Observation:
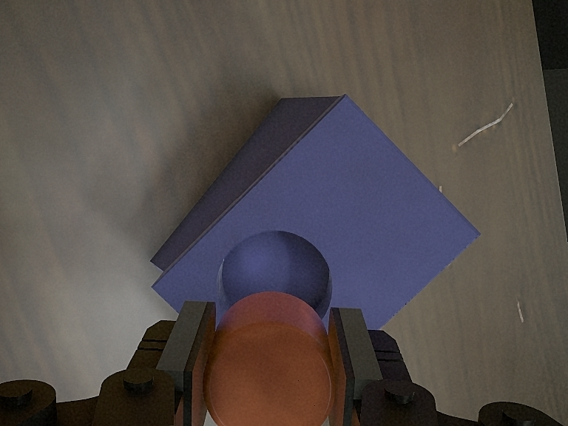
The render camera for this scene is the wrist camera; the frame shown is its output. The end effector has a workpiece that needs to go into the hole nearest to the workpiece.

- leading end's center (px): x=271, y=347
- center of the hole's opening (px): x=274, y=287
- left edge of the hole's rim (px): x=216, y=283
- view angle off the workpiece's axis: 20°
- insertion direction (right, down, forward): [0.01, -0.14, 0.99]
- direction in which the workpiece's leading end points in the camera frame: [0.00, -0.15, 0.99]
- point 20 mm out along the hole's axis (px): x=272, y=307
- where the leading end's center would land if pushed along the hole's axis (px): x=273, y=310
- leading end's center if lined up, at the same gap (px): x=271, y=319

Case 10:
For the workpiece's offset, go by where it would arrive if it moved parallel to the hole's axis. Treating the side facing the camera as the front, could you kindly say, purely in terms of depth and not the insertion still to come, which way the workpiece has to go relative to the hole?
Toward the front

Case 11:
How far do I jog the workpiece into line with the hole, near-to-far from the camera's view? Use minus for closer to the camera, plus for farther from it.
-6.7 mm
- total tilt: 1°
